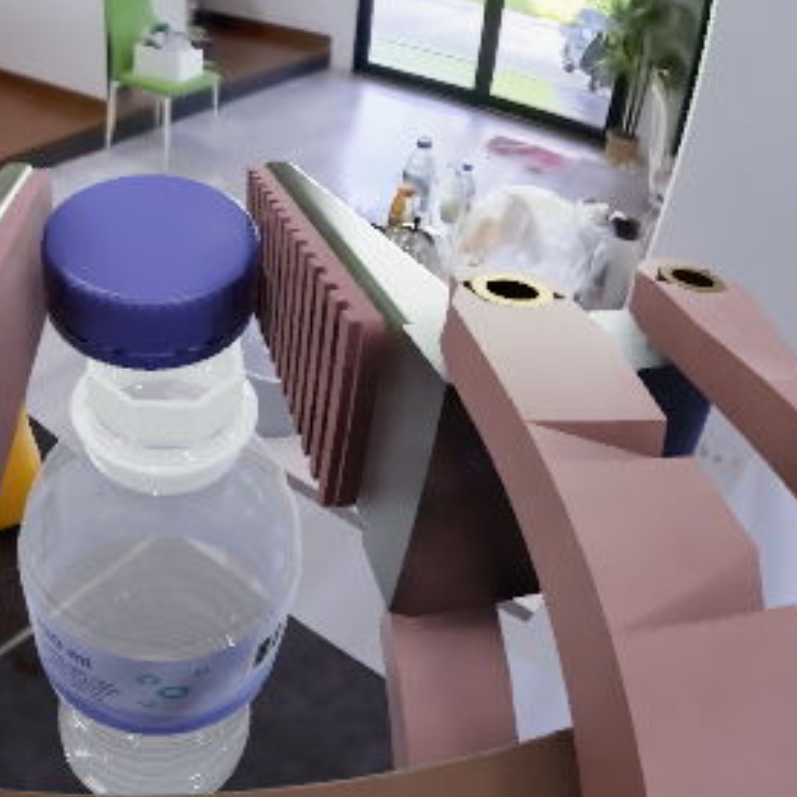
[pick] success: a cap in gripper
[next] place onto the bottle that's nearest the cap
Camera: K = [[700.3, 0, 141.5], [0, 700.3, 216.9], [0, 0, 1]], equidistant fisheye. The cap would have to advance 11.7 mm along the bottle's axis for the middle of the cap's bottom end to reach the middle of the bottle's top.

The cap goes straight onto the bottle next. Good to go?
Not yet. Swing the cap's top 7° to the far side, pivoting on its leading end. Shift the cap 0.25 cm right. Then guide it straight on.
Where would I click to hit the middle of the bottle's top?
[165, 354]
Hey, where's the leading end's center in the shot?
[150, 292]
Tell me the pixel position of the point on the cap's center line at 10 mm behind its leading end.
[150, 239]
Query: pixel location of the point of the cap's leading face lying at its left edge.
[45, 290]
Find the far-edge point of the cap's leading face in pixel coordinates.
[151, 230]
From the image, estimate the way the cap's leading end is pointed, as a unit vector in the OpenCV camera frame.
[0.01, 0.81, 0.58]
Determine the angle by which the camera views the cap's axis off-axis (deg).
48°
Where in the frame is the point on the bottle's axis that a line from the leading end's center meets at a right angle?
[167, 293]
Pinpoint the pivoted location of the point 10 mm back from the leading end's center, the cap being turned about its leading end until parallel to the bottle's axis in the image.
[150, 234]
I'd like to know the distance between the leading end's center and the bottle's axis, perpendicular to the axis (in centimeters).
0.25 cm
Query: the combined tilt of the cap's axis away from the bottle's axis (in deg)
7°
